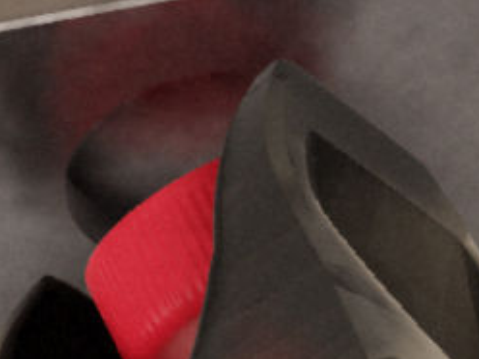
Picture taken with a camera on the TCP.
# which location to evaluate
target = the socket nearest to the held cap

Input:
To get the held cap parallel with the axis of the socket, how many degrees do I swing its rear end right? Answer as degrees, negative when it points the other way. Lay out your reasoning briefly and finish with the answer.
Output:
Leading end at x=216, y=220
10 mm back along its center line: x=261, y=303
If it were straight, that would be at x=236, y=296
The difference has a component of 22.8 px right
At about 10.05 px/mm, that's 22.8 / 10.05 = 2.3 mm
Its rear end leans asin(2.3 / 10) = 13° that way, so its leading end points left
Answer: -13
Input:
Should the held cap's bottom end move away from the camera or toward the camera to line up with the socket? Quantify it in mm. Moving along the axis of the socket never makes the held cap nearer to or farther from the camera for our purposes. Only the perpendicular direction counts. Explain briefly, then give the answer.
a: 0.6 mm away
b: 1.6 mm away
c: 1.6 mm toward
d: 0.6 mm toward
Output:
Leading end at x=216, y=220, socket at x=204, y=175
Gap along the axis ≈ 7.8 mm
Pushed straight in, it lands at x=202, y=166
Its miss has a component of 9.8 px toward the camera
Scale that way ≈ 6.14 px/mm
Offset = 9.8 / 6.14 = 1.6 mm
Answer: b
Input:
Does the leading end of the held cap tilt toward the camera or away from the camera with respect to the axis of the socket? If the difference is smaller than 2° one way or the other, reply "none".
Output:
Toward
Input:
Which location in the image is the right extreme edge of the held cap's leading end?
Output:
x=344, y=156
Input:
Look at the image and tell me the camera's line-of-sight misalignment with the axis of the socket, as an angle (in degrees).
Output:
48°
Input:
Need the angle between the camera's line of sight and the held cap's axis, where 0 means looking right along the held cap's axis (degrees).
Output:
70°
